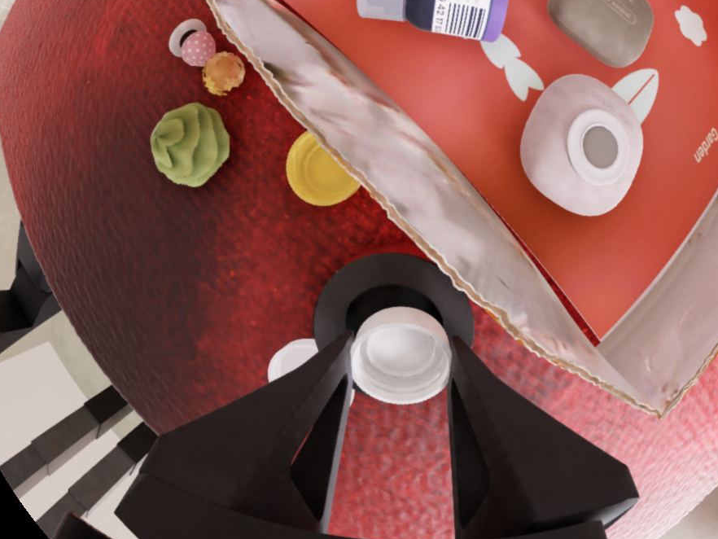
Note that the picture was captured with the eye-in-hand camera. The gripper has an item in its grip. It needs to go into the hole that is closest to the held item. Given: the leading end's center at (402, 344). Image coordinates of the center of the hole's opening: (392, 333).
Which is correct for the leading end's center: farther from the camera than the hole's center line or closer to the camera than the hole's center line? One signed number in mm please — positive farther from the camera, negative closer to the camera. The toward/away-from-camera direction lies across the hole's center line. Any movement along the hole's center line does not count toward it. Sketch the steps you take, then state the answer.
Leading end at (402, 344), hole at (392, 333)
Gap along the axis ≈ 3.0 mm
Pushed straight in, it lands at (402, 341)
Its miss has a component of 6.1 px farther from the camera
Scale that way ≈ 2.41 px/mm
Offset = 6.1 / 2.41 = 2.5 mm
Answer: 2.5
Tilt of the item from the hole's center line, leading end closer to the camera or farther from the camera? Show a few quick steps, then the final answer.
If it were straight, the item would be seen about 26° from end-on
It's seen about 34° from end-on
Its rear end leans 34 - 26 = 8° farther from the camera, so its leading end points closer to the camera
Answer: Closer
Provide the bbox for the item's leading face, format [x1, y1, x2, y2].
[357, 305, 447, 378]
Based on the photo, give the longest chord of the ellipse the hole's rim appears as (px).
103 px
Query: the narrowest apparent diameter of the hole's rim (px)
93 px
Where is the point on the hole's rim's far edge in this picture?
(386, 377)
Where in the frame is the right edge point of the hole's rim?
(443, 340)
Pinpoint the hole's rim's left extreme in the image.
(341, 326)
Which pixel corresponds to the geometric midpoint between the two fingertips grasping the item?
(401, 347)
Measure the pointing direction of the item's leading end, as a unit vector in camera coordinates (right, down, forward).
[0.02, -0.24, 0.97]
